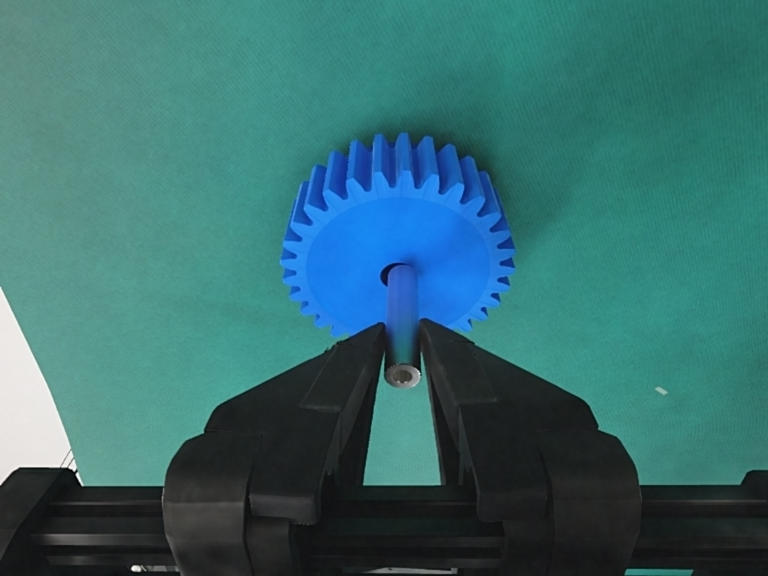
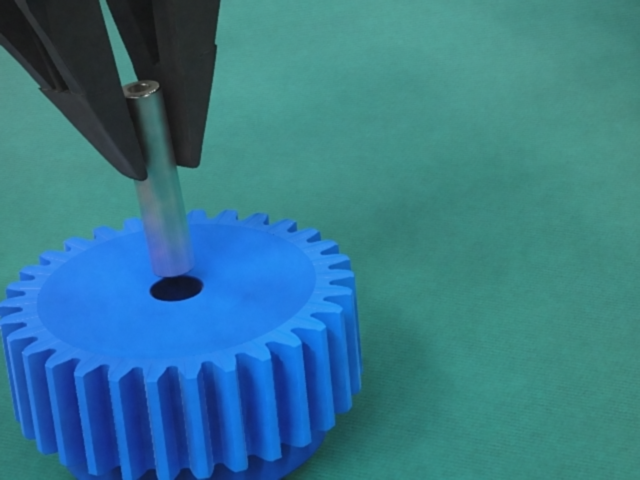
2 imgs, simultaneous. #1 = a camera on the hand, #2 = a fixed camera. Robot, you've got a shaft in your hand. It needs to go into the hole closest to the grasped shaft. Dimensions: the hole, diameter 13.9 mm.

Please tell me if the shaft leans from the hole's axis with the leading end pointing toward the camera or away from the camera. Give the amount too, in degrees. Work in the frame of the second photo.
Toward, 3.1°
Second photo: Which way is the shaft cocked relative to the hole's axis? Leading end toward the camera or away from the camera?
Toward
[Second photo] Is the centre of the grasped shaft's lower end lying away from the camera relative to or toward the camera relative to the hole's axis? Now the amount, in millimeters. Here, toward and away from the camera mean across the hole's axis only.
Away, 4 mm
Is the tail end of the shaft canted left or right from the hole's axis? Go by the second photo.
Left
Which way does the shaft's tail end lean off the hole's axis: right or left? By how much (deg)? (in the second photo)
Left, 3.8°
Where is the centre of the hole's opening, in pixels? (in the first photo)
[397, 276]
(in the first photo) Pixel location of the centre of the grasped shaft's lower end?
[402, 276]
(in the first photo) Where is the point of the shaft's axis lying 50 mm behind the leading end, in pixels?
[402, 368]
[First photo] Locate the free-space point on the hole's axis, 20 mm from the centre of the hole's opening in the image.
[398, 310]
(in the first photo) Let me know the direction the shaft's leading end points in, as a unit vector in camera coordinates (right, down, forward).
[0.03, -0.62, 0.79]
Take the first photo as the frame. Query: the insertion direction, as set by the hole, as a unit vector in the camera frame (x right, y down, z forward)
[0.00, -0.68, 0.74]
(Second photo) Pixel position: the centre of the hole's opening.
[176, 288]
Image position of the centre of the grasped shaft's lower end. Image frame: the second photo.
[174, 268]
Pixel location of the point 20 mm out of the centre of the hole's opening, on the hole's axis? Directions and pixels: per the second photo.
[168, 223]
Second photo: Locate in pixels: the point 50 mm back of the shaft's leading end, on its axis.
[140, 99]
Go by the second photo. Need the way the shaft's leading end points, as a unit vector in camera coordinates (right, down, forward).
[0.15, 0.90, 0.41]
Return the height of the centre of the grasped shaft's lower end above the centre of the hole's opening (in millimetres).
4 mm
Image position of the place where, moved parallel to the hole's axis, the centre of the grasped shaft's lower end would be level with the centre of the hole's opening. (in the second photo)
[175, 281]
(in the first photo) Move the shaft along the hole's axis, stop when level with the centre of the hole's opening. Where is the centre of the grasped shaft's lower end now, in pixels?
[402, 269]
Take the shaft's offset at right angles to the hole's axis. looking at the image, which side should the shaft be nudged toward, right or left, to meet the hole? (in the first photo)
left
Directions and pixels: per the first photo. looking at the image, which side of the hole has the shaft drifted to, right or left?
right
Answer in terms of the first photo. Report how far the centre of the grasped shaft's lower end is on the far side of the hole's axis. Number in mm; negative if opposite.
-3
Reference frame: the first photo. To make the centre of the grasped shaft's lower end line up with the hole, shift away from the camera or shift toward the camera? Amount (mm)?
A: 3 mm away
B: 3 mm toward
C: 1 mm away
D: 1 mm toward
A
